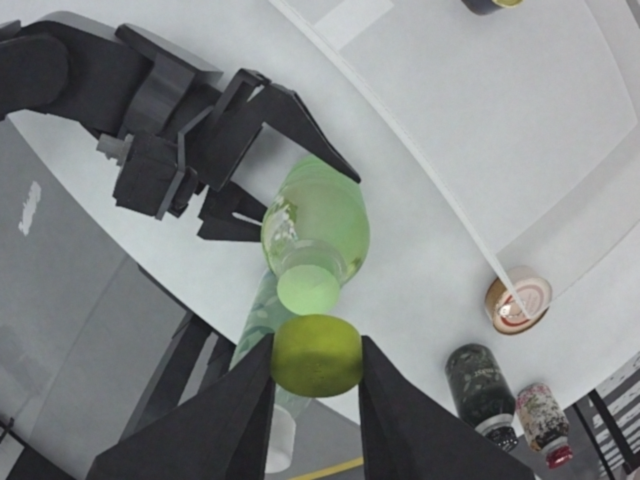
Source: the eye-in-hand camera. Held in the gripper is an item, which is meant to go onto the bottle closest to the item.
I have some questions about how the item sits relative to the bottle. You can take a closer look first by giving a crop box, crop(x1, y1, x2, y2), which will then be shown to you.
crop(240, 210, 420, 390)
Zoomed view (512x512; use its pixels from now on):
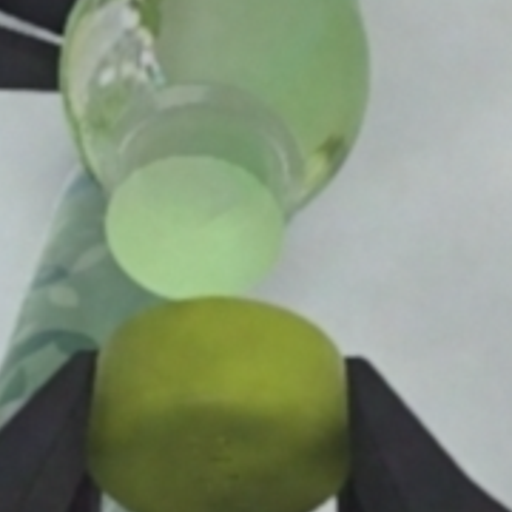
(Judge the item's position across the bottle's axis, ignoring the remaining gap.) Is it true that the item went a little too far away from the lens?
Yes
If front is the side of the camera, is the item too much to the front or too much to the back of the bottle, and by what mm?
Too much to the back, 2.9 mm.
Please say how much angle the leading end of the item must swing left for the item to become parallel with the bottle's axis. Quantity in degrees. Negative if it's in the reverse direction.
-1
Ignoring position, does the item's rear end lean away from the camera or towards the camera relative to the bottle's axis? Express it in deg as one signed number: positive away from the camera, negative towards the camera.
7
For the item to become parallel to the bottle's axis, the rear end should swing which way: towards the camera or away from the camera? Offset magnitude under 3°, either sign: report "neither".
towards
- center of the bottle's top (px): (194, 233)
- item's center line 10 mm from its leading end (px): (218, 449)
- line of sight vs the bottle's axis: 35°
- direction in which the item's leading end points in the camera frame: [0.03, -0.53, 0.85]
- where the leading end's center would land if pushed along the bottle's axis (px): (229, 252)
